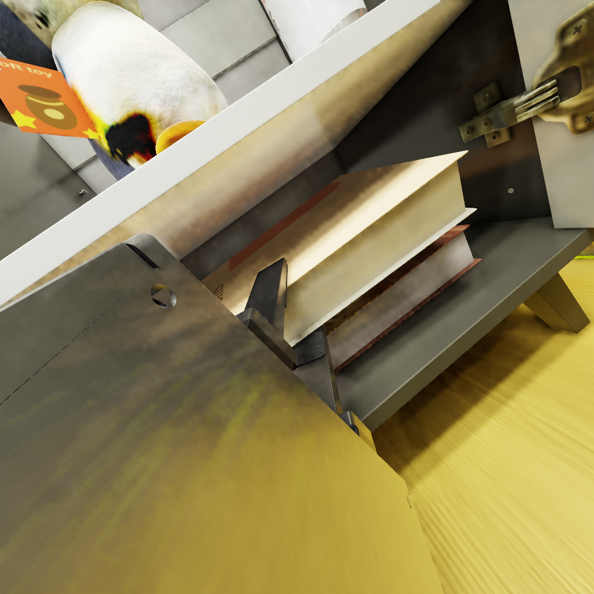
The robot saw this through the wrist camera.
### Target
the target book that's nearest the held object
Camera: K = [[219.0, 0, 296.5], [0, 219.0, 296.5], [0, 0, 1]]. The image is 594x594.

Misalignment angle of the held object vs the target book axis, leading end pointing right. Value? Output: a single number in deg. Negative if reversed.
0
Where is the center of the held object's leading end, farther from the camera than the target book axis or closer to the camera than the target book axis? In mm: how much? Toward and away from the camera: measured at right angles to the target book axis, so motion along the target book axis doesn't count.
Hard to tell from this view: somewhere between 38.0 mm closer and 24.0 mm closer. I'd look again from closer, or from another side.
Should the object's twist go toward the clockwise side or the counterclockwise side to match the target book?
counterclockwise
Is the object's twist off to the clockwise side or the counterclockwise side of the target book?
clockwise
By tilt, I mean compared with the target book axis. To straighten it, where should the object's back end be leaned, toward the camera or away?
It should be leaned away from the camera.
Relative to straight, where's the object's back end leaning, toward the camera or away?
It's leaning toward the camera.
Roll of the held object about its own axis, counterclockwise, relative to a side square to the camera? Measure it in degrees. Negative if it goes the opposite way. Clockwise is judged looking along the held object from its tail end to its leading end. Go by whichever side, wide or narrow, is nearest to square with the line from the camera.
4
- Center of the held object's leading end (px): x=302, y=275
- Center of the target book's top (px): x=322, y=292
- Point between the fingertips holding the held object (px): x=291, y=292
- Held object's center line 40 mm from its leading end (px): x=280, y=244
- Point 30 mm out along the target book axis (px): x=309, y=273
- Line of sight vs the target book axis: 69°
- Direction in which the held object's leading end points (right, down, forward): [0.53, 0.69, 0.49]
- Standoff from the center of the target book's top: 42.6 mm
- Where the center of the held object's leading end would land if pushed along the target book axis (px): x=323, y=306
